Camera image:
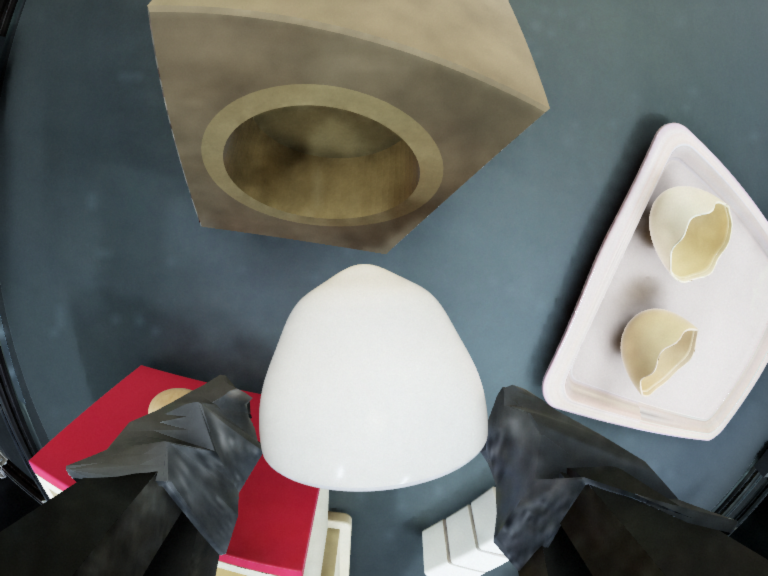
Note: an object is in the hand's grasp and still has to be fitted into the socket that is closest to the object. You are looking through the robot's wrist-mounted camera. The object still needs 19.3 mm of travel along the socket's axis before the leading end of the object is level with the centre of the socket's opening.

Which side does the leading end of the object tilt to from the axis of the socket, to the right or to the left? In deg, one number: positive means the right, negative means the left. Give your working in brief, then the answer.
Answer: Leading end at [361, 264]
30 mm back along its center line: [374, 435]
If it were straight, that would be at [352, 442]
The difference has a component of 25.0 px to the right
At about 5.93 px/mm, that's 25.0 / 5.93 = 4.2 mm
Its rear end leans asin(4.2 / 30) = 8° that way, so its leading end points to the left
Answer: -8
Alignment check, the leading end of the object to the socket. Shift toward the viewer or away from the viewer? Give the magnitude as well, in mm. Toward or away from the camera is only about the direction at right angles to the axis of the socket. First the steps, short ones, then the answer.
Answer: Leading end at [361, 264], socket at [319, 175]
Gap along the axis ≈ 19.3 mm
Pushed straight in, it lands at [368, 171]
Its miss has a component of 8.7 px toward the viewer
Scale that way ≈ 2.76 px/mm
Offset = 8.7 / 2.76 = 3.2 mm
Answer: away, 3.2 mm
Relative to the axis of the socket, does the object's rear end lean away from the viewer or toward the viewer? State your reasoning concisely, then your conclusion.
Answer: If it were straight, the object would be seen about 71° from end-on
It's seen about 80° from end-on
Its rear end leans 80 - 71 = 9° away from the viewer, so its leading end points toward the viewer
Answer: away
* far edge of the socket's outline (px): [319, 218]
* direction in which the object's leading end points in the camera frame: [-0.07, -0.99, 0.10]
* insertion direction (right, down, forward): [0.04, -0.96, 0.26]
